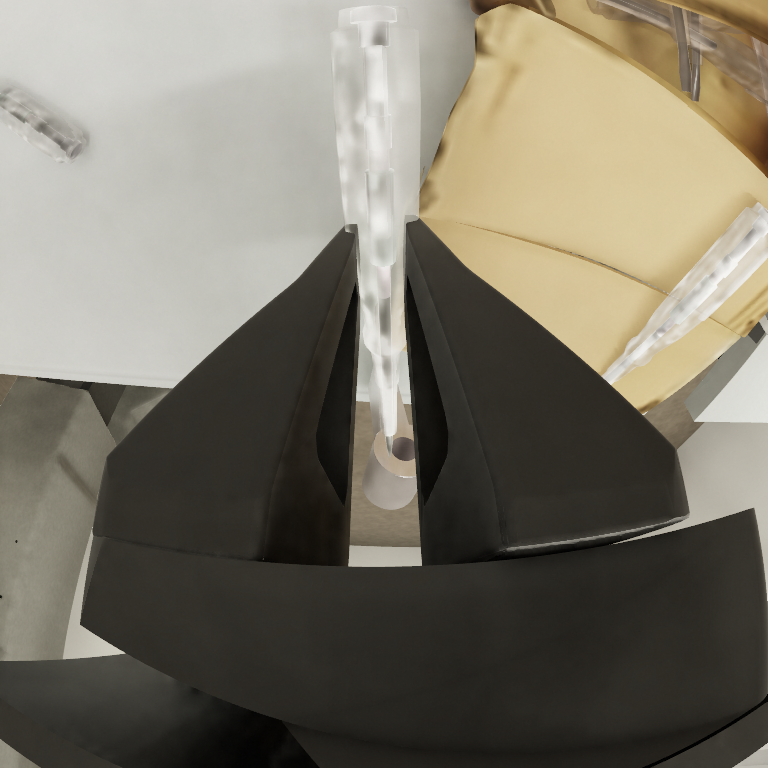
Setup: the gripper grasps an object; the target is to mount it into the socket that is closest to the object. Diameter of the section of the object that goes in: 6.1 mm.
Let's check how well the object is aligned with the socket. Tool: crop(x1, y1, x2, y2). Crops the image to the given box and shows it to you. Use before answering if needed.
crop(320, 380, 440, 500)
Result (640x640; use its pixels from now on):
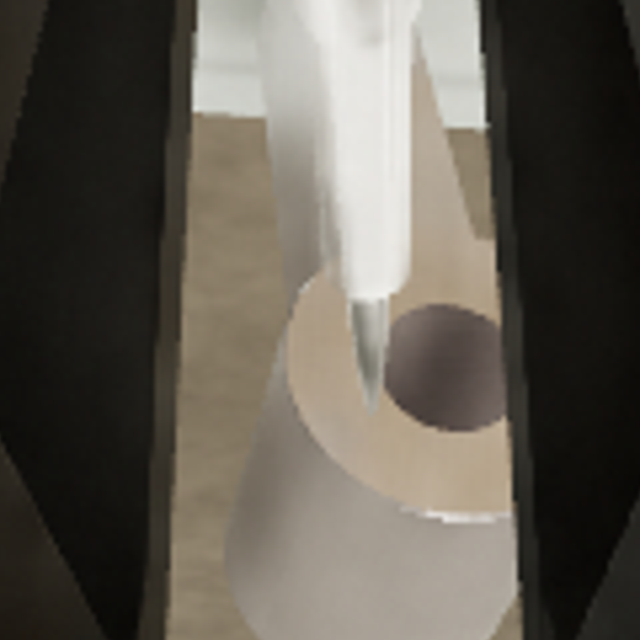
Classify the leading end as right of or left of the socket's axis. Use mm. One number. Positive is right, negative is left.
-5.1
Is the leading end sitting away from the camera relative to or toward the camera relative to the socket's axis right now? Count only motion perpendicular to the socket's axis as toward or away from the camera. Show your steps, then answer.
Leading end at (371, 391), socket at (451, 367)
Gap along the axis ≈ 4.5 mm
Pushed straight in, it lands at (360, 420)
Its miss has a component of 83.1 px toward the camera
Scale that way ≈ 10.56 px/mm
Offset = 83.1 / 10.56 = 7.9 mm
=> toward
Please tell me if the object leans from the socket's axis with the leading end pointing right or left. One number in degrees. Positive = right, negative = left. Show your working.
Leading end at (371, 391)
30 mm back along its center line: (362, 148)
If it were straight, that would be at (460, 154)
The difference has a component of 92.0 px left
At about 15.45 px/mm, that's 92.0 / 15.45 = 6.0 mm
Its tail end leans asin(6.0 / 30) = 12° that way, so its leading end points right
=> 12
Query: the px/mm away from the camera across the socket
10.3
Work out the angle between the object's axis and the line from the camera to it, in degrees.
31
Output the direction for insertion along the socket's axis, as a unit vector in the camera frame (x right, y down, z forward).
[-0.18, 0.65, 0.74]
